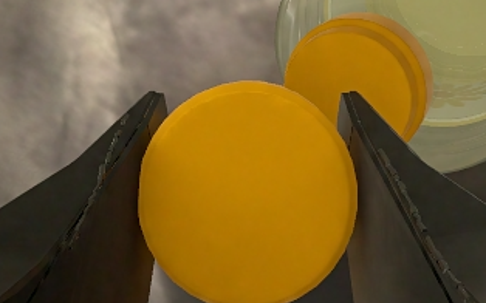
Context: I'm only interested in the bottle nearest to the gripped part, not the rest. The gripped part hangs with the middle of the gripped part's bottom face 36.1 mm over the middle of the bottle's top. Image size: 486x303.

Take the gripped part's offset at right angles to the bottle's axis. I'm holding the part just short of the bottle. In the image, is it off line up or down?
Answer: down
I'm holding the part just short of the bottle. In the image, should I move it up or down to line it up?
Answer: up
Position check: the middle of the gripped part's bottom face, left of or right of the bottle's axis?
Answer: left
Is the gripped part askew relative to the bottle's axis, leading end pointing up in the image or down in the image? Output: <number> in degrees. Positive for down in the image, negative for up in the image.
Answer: 12
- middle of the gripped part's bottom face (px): (249,180)
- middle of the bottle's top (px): (345,97)
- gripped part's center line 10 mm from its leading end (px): (247,190)
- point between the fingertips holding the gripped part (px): (250,84)
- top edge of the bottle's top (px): (345,31)
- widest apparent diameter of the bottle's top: 136 px
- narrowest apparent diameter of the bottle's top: 124 px
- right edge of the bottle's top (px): (412,103)
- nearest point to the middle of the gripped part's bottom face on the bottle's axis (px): (292,147)
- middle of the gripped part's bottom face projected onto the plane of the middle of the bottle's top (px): (311,124)
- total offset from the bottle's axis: 10 mm
